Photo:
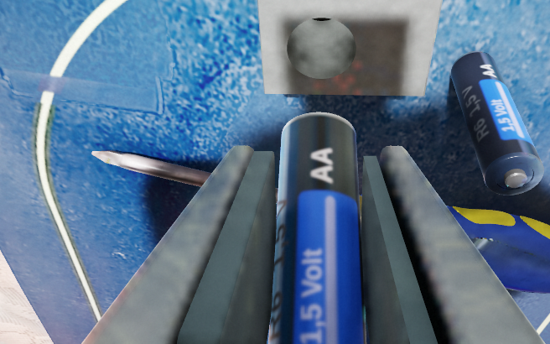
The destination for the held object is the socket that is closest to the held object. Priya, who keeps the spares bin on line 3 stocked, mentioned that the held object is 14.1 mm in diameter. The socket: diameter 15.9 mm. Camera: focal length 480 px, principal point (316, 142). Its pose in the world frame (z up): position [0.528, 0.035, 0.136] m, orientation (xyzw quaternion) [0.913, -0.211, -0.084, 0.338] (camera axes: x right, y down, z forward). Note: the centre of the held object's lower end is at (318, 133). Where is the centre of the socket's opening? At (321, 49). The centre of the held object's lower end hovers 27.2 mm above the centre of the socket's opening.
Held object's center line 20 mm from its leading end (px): (318, 229)
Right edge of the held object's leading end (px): (355, 133)
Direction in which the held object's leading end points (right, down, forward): [0.01, -0.81, 0.59]
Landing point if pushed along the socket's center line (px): (319, 59)
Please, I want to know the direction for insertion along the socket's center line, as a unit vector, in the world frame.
[0.00, 0.00, -1.00]
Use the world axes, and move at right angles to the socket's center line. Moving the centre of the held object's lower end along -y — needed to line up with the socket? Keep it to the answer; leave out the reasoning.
No
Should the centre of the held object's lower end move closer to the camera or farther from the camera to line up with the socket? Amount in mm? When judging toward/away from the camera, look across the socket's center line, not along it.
2.5 mm closer
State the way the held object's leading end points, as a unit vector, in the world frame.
[0.10, 0.21, -0.97]
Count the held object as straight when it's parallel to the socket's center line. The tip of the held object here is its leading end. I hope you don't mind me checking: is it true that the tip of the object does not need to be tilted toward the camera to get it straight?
Yes
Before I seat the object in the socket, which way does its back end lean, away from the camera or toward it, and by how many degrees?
Away from the camera, by 13 degrees.
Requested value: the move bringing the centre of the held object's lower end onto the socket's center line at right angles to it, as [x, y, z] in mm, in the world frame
[1.4, 2.0, 0.0]
